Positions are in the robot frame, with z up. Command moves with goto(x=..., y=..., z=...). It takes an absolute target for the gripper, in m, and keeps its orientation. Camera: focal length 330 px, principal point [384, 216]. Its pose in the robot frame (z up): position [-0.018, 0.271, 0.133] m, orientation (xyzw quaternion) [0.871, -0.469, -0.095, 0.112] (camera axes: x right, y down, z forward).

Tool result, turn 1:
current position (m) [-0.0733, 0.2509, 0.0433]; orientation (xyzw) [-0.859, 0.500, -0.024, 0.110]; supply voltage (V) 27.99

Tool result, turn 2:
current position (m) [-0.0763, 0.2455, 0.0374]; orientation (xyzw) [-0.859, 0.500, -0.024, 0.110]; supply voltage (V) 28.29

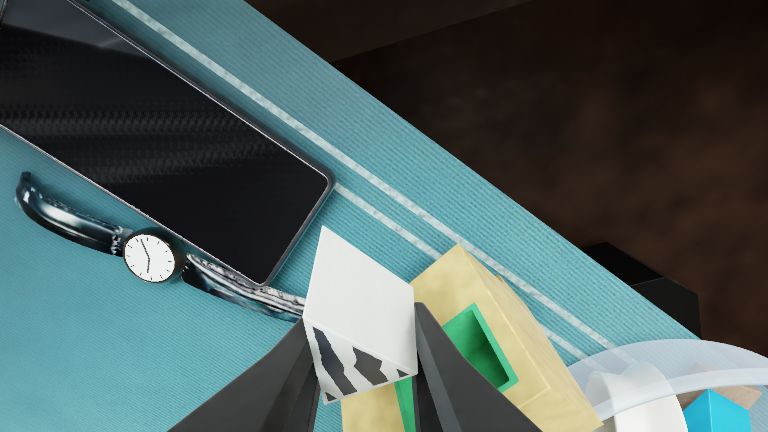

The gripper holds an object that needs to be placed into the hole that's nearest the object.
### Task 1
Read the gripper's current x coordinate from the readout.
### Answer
-0.0763 m
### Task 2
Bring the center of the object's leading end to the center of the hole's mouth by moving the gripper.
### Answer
goto(x=-0.0750, y=0.2145, z=0.0303)
